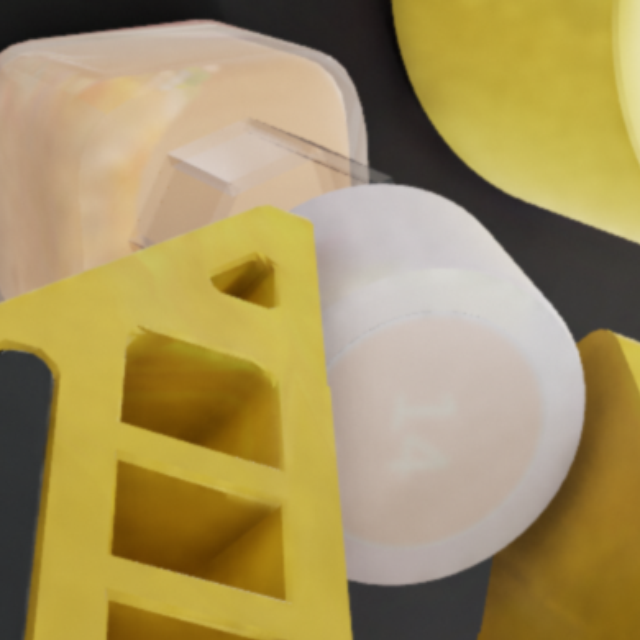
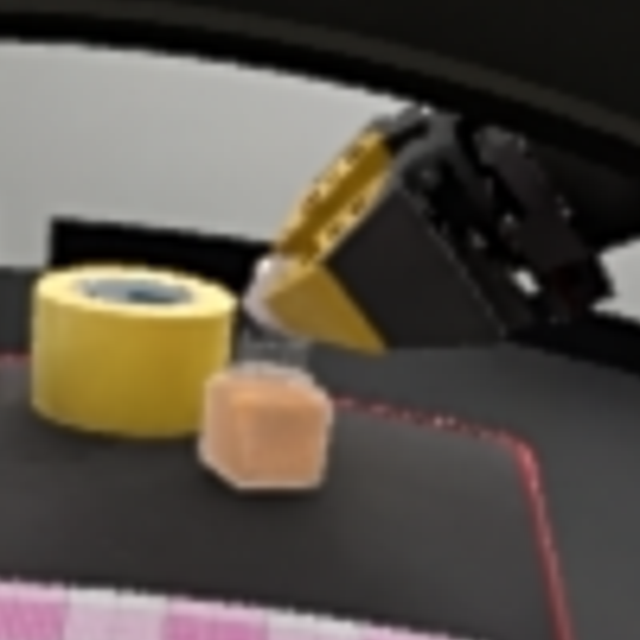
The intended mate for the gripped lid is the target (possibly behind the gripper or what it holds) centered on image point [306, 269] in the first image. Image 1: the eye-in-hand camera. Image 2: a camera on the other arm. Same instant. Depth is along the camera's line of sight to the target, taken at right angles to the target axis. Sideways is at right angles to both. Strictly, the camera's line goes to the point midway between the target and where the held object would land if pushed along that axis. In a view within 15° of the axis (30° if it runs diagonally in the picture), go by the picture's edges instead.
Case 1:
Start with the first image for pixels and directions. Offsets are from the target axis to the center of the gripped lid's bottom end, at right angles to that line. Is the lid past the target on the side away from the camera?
Yes
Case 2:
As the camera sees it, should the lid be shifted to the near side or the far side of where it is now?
the near side
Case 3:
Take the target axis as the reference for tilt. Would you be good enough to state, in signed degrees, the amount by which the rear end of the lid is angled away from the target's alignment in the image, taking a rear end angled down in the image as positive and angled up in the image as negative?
+14°
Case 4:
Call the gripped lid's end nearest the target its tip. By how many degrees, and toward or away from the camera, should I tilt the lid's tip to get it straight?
6 degrees, toward the camera.
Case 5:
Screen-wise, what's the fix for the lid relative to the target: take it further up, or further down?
Take it further up on the screen.
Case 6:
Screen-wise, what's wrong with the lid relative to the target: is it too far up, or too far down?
It's too far down on the screen.
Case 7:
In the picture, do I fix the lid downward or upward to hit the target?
Fix it upward in the picture.
